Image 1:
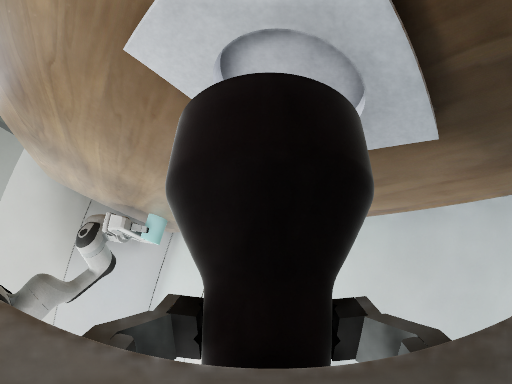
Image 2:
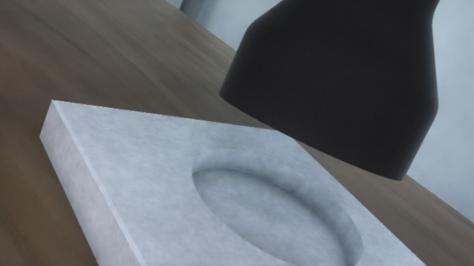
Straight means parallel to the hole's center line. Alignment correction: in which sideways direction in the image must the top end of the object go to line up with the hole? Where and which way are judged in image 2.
Right
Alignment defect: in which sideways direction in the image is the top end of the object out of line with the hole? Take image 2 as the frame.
Left
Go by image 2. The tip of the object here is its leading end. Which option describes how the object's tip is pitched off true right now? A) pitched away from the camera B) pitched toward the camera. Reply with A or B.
B
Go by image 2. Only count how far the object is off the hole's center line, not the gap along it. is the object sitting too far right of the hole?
no
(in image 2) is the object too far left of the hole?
yes
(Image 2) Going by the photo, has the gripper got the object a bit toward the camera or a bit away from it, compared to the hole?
A bit toward the camera, 1.6 mm.
